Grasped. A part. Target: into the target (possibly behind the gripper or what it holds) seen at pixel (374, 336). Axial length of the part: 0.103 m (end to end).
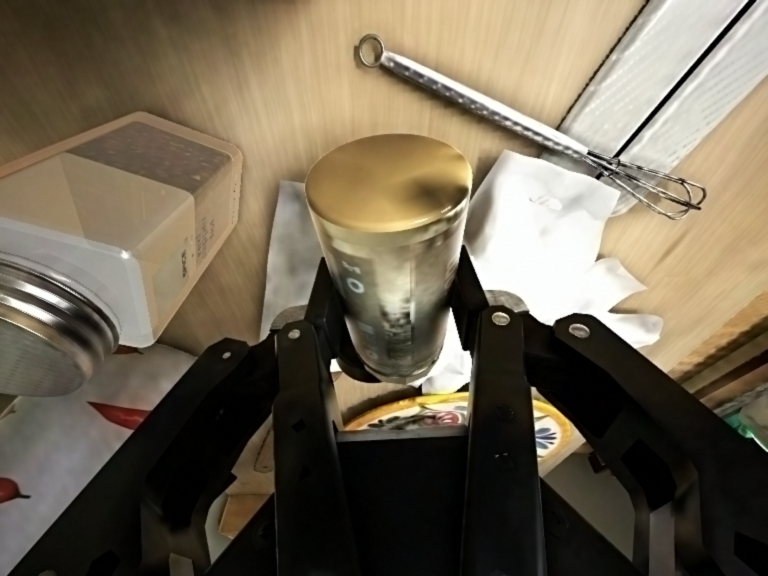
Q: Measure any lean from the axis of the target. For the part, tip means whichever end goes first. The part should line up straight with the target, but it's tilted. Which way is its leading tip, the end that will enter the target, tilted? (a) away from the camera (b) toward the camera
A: a
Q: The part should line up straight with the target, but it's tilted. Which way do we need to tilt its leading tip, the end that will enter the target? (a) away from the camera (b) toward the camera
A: b
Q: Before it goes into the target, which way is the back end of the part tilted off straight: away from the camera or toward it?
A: The back end is tilted 13° toward the camera.
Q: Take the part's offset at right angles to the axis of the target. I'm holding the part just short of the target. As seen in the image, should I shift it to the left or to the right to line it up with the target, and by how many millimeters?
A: To the left, 14.6 mm
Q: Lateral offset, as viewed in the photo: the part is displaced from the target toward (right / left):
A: Right
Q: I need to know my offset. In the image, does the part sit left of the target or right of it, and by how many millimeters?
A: Right of it, 14.6 mm
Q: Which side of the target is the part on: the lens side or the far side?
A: the lens side
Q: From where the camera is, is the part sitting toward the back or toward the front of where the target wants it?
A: front
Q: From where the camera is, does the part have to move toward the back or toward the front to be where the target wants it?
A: back
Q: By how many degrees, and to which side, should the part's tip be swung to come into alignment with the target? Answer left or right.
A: 4 degrees, left
